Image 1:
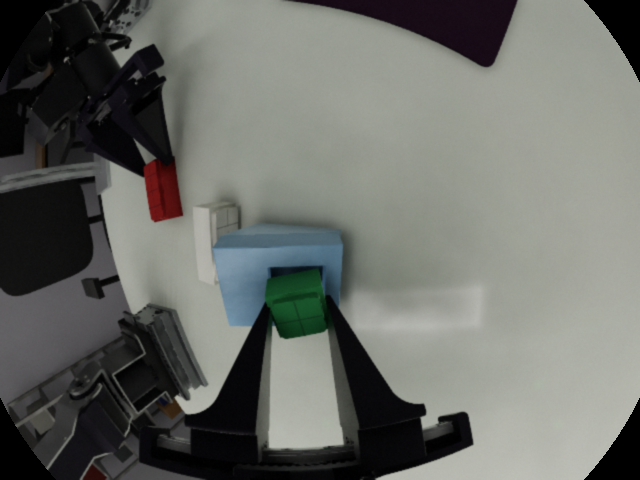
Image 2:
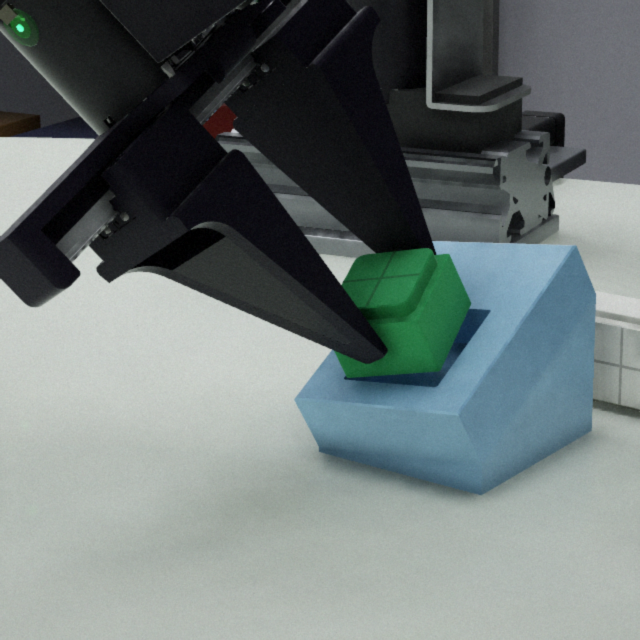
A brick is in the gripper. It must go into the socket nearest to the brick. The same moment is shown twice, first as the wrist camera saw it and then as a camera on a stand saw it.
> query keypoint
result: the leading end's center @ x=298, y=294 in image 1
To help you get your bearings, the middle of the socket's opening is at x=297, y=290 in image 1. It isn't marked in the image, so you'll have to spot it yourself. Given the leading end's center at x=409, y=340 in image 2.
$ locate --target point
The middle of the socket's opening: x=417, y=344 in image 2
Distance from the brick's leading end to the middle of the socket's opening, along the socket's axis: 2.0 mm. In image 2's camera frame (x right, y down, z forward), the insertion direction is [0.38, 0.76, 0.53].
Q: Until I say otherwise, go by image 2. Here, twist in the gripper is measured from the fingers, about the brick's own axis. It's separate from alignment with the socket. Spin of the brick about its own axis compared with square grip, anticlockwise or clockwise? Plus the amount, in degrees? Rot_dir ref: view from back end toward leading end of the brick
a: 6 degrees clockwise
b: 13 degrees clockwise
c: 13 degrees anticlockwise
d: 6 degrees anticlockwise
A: c
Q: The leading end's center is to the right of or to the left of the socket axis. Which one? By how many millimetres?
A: 1.5 mm left
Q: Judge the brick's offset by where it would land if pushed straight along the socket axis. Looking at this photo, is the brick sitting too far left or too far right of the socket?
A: It's sitting too far left.
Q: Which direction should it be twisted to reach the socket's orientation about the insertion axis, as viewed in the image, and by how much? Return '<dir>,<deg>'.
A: clockwise,11
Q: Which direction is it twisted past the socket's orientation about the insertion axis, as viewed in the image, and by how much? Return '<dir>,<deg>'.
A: counterclockwise,11
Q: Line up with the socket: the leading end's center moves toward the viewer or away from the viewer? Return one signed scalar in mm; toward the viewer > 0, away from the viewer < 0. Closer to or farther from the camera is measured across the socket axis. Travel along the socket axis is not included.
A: 0.9
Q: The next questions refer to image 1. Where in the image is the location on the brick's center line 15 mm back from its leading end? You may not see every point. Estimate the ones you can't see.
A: x=299, y=309
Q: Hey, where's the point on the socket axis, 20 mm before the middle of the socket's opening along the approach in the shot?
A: x=298, y=310
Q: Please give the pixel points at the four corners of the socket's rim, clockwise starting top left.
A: x=267, y=267, x=325, y=265, x=324, y=310, x=272, y=312
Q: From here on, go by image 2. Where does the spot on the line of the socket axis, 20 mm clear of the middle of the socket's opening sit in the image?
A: x=392, y=293
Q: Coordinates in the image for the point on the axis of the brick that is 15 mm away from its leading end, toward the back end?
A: x=391, y=301
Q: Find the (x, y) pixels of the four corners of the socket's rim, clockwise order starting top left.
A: x=399, y=304, x=491, y=309, x=436, y=387, x=342, y=379
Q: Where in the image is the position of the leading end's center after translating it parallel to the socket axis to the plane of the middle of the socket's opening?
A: x=411, y=345
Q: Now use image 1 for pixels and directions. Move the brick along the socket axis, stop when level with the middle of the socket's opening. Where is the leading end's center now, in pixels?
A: x=298, y=292
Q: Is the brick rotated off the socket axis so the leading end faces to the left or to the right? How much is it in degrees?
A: 0 degrees
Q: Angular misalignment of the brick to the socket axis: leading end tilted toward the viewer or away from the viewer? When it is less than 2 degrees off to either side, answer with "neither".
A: neither
